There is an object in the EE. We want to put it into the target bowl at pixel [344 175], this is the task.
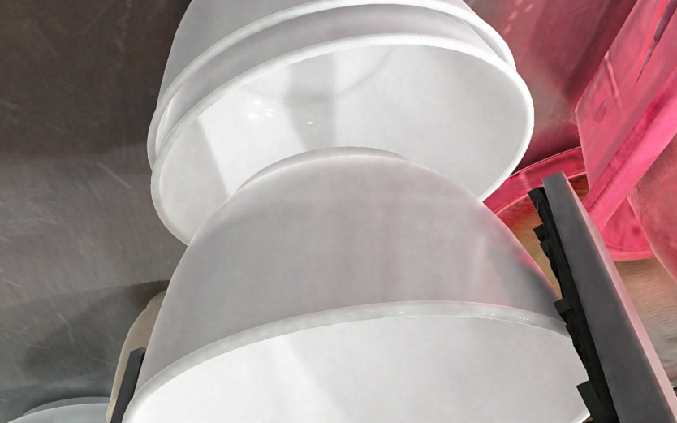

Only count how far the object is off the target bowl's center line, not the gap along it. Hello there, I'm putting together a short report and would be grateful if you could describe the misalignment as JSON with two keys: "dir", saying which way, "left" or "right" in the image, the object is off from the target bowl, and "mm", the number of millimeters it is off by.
{"dir": "left", "mm": 5}
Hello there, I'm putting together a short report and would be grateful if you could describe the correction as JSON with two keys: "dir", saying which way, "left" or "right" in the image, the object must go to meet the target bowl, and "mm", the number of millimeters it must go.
{"dir": "right", "mm": 5}
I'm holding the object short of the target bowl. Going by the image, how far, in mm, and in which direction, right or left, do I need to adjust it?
5 mm, right
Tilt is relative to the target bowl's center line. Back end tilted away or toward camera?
toward
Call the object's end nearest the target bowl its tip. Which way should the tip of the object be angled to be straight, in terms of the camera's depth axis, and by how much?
Toward the camera, 5°
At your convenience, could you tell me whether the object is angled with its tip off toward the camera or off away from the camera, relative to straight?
Away
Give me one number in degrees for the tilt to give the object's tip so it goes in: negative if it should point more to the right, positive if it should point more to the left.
+4°
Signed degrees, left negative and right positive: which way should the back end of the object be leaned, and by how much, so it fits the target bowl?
+4°
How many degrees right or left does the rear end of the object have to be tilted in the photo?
4° right.
